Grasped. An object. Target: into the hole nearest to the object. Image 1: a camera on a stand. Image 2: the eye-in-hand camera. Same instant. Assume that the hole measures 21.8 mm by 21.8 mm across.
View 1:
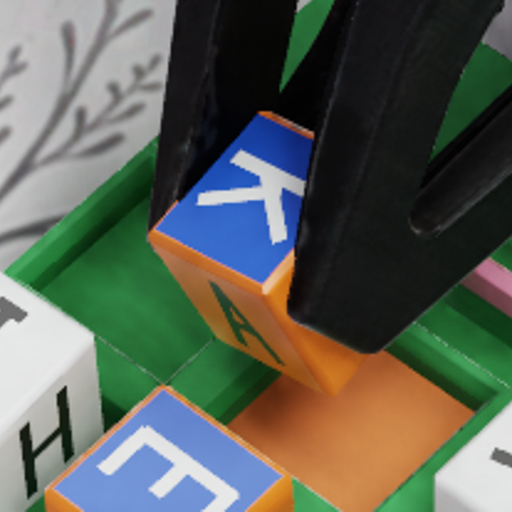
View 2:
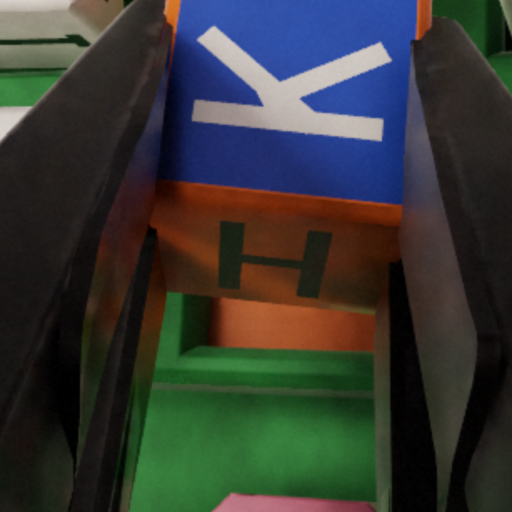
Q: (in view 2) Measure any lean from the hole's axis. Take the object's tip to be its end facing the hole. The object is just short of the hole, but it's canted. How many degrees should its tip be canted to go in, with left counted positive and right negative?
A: -18.6°
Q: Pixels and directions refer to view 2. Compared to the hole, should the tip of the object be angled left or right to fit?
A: Right.
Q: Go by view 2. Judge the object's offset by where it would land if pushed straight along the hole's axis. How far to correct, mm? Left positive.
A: 2.0 mm
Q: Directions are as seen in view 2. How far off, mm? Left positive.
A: -2.0 mm
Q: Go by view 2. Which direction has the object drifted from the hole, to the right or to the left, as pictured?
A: It has drifted to the right.
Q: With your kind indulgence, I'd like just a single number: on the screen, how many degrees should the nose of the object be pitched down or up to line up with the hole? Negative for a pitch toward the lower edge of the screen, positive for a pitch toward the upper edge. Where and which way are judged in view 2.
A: +11.2°
